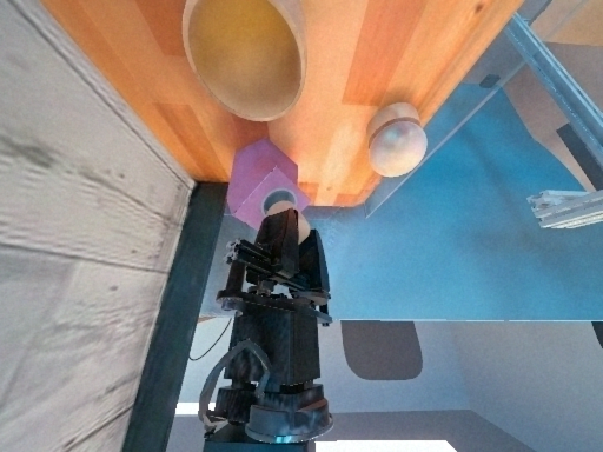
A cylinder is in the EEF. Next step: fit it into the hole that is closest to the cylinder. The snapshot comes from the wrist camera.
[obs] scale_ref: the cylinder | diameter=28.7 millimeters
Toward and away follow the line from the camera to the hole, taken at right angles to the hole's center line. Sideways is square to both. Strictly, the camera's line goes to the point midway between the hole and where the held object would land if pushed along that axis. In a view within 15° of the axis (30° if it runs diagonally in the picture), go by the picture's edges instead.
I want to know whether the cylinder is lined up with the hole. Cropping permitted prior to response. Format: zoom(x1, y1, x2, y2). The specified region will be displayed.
zoom(200, 120, 320, 240)
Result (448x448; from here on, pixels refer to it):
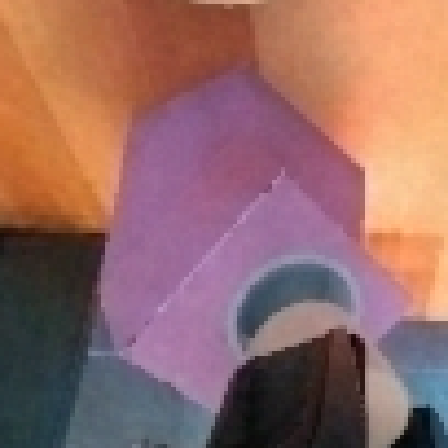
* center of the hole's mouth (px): (297,319)
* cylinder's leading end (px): (305,354)
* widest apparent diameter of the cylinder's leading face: 119 px
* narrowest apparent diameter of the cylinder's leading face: 95 px
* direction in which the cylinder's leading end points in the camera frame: [-0.41, -0.56, 0.72]
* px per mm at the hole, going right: 4.2
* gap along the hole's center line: 5.0 mm
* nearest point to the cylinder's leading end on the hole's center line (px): (304,329)
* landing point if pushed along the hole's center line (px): (298,344)

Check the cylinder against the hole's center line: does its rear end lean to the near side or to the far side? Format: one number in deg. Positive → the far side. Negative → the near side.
1

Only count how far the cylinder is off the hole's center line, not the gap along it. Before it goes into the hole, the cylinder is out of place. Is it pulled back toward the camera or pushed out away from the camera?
Pushed out

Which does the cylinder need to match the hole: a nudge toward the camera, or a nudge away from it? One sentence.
It needs a nudge toward the camera.

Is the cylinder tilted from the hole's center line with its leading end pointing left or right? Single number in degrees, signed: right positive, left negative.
1
